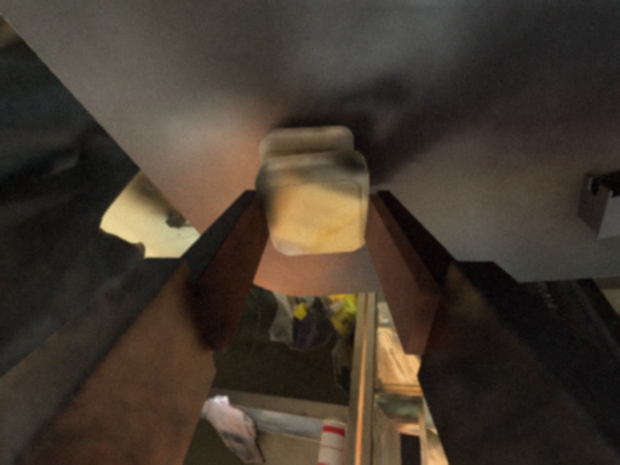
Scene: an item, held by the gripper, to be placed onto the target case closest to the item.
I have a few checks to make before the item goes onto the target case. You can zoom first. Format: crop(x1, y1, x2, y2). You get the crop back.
crop(250, 60, 450, 260)
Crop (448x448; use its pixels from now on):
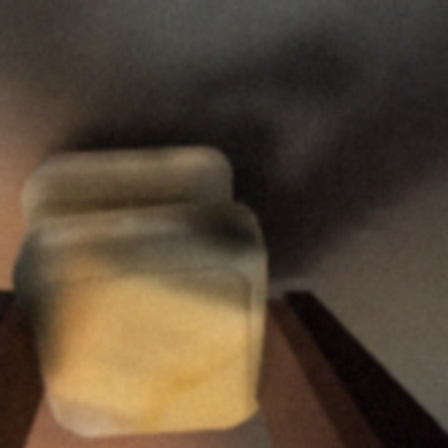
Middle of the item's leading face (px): (147, 307)
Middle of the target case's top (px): (124, 281)
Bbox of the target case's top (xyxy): [18, 192, 216, 354]
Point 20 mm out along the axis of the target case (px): (95, 359)
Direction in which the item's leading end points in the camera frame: [0.02, -0.68, 0.73]
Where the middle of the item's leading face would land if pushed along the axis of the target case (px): (155, 281)
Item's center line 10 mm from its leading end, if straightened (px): (135, 348)
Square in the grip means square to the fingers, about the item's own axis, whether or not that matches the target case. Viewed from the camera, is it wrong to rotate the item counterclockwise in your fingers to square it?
Yes
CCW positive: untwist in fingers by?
-7°
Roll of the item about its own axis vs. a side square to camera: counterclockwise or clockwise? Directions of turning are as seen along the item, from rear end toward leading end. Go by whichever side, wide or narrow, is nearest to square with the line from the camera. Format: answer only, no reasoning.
Counterclockwise
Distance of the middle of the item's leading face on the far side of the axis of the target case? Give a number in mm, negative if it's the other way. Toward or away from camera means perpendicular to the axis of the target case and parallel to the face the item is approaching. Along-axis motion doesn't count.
-2
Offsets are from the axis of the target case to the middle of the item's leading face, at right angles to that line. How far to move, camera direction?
2 mm away from the camera.
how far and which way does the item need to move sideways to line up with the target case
5 mm left
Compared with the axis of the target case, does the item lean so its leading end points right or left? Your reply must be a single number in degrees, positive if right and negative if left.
-9
